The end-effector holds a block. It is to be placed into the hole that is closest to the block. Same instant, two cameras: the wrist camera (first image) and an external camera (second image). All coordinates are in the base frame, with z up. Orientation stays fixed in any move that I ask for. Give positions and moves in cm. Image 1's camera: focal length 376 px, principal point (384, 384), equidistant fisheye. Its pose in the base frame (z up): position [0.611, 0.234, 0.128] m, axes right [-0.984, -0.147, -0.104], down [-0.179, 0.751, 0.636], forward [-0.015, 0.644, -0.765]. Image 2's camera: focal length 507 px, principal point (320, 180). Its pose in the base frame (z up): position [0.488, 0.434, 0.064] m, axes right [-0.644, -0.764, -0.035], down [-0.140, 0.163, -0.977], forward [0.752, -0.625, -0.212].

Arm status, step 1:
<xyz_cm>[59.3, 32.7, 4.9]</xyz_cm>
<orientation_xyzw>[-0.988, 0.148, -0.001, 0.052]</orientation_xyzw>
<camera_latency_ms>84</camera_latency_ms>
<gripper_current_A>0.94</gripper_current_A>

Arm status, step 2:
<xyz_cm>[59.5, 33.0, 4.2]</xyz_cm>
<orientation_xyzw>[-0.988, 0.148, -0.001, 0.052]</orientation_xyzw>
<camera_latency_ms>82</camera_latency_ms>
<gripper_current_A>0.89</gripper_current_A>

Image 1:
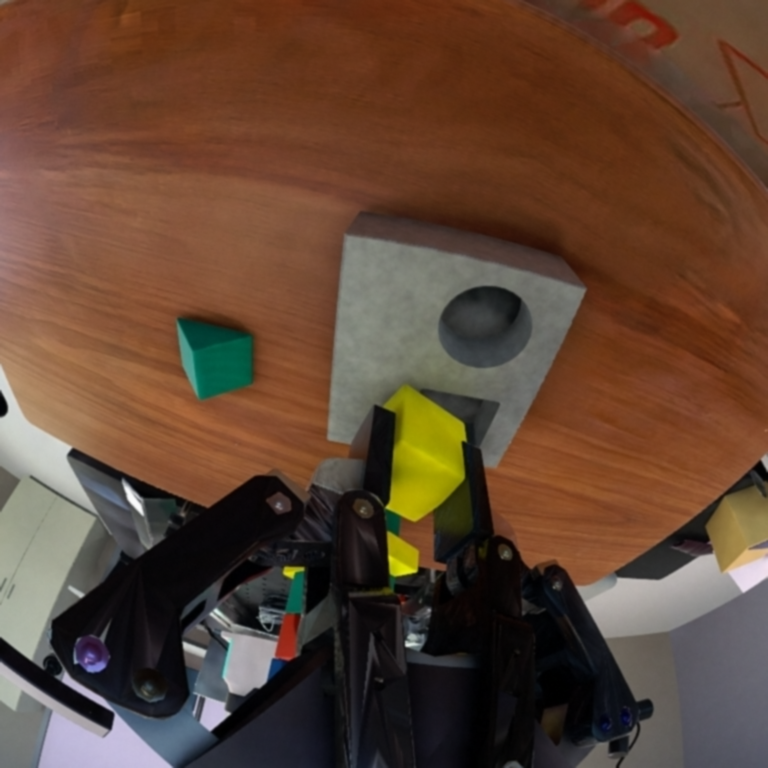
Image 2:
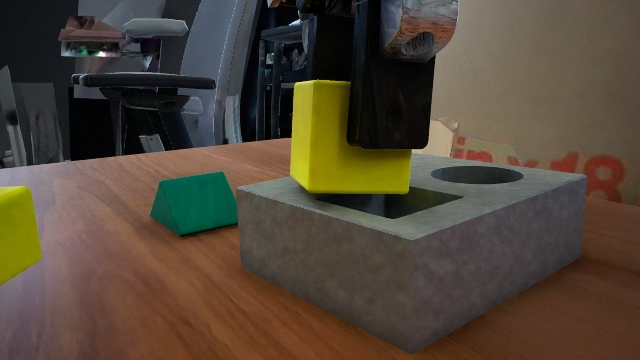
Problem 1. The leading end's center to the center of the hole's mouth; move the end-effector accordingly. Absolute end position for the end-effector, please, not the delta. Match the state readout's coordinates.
[58.0, 32.7, 4.0]

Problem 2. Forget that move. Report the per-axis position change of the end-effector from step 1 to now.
[0.2, 0.3, -0.7]

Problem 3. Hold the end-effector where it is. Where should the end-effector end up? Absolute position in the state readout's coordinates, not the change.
[59.5, 33.0, 4.2]

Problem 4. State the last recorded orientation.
[-0.988, 0.148, -0.001, 0.052]
